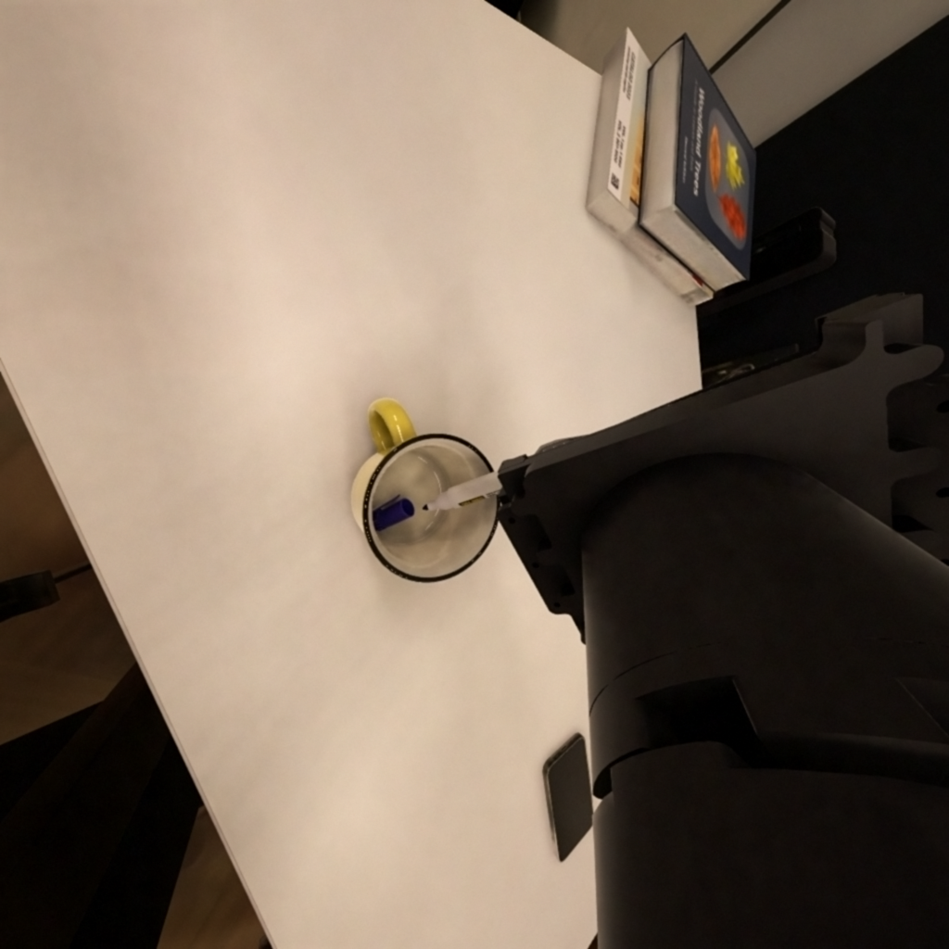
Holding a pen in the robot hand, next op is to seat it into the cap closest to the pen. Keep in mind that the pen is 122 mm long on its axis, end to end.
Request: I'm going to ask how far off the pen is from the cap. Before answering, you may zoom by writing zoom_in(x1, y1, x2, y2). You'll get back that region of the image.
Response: zoom_in(380, 470, 480, 570)
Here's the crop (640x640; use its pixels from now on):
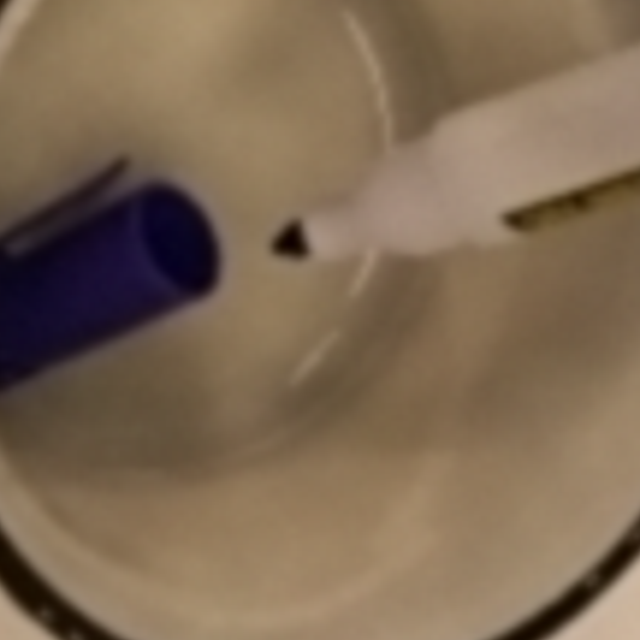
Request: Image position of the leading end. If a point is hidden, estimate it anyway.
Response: (273, 248)
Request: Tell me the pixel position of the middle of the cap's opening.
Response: (178, 239)
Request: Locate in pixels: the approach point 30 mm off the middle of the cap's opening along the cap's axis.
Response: (373, 140)
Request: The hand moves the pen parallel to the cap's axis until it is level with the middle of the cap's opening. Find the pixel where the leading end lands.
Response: (200, 284)
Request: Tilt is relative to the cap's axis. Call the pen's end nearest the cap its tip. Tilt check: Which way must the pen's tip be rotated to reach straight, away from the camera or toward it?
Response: The tip must be rotated 4° toward the camera.
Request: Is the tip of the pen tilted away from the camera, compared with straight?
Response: Yes
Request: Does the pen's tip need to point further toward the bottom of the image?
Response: Yes
